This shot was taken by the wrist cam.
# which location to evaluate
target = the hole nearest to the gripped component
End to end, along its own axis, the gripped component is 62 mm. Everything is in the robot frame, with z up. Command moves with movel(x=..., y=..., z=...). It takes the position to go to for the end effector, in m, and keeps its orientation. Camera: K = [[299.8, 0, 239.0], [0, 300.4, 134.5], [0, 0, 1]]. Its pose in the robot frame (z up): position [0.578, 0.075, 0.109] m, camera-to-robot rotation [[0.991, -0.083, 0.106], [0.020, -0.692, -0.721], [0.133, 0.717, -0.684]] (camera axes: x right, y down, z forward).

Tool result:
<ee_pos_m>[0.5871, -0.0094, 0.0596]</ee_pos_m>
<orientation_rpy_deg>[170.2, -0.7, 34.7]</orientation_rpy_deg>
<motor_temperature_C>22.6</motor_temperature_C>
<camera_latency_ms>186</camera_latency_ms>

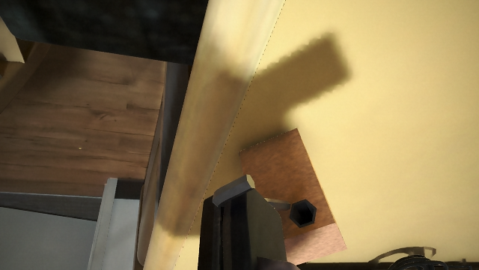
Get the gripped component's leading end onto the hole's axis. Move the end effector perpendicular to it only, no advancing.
movel(x=0.5924, y=-0.0069, z=0.0645)
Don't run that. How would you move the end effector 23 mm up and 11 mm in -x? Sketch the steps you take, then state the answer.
Now at [0.5871, -0.0094, 0.0596]
Move by [-0.0110, 0.0000, 0.0230]
x: 0.5871 - 0.0110 = 0.5761
y: -0.0094 + 0.0000 = -0.0094
z: 0.0596 + 0.0230 = 0.0826
So: movel(x=0.5761, y=-0.0094, z=0.0826)
